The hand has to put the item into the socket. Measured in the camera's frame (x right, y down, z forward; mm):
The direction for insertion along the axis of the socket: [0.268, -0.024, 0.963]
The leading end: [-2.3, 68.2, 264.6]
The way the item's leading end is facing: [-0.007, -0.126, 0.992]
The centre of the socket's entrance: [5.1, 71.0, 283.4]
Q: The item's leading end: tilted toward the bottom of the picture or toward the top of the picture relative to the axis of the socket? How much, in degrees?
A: up, 6 degrees
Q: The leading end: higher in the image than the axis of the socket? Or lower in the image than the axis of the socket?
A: higher
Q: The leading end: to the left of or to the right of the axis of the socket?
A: left
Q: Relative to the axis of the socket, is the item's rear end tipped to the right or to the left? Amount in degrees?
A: right, 16 degrees
